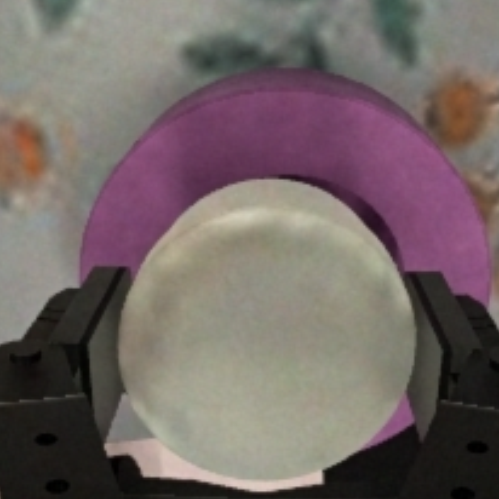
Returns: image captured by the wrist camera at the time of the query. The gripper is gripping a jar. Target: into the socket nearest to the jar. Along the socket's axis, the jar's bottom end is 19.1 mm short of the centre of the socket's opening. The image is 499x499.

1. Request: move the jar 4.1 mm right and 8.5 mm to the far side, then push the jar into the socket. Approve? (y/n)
Yes. It's already straight, so go ahead.
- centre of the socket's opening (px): x=284, y=295
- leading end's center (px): x=266, y=295
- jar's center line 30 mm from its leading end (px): x=263, y=359
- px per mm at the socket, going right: 4.2
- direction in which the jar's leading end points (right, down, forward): [0.02, -0.15, 0.99]
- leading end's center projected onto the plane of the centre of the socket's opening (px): x=268, y=262
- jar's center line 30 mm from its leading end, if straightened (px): x=261, y=363
